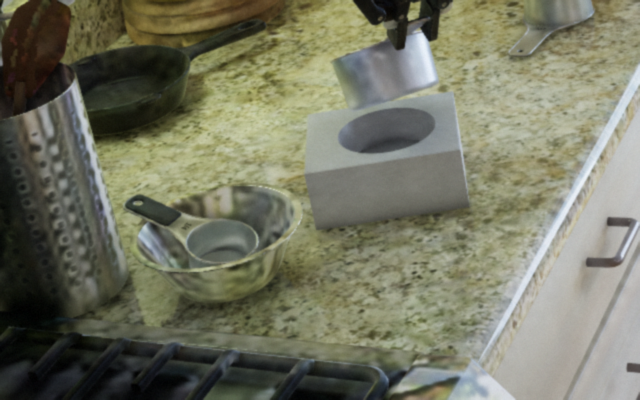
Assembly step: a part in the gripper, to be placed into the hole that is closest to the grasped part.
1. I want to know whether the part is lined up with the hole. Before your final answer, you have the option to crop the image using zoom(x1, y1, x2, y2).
zoom(290, 0, 510, 220)
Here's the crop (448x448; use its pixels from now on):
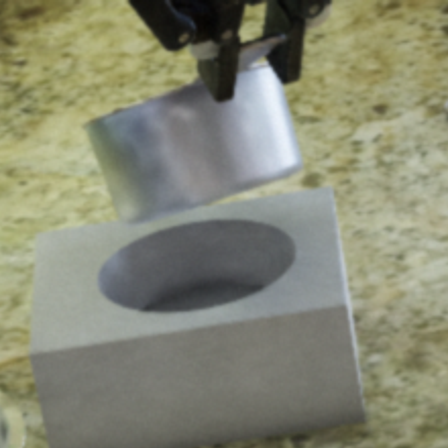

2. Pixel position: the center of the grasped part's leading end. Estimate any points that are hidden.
(213, 199)

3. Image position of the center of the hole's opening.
(196, 264)

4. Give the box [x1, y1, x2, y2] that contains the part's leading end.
[123, 170, 304, 228]

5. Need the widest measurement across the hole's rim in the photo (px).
201 px

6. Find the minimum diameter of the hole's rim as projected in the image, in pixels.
87 px

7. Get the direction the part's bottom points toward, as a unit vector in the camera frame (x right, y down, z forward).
[0.31, 0.95, 0.02]

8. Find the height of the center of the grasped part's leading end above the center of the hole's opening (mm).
21.9 mm

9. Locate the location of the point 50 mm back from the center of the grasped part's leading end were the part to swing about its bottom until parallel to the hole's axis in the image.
(194, 90)

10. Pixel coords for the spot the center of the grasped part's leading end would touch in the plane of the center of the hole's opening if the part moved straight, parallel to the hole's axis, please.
(222, 246)

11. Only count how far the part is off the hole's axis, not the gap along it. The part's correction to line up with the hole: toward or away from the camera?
Toward

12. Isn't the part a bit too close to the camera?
No

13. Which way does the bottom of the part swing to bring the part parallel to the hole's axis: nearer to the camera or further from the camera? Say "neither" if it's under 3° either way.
further

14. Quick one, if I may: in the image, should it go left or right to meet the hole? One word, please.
left

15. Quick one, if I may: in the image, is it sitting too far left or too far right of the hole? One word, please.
right
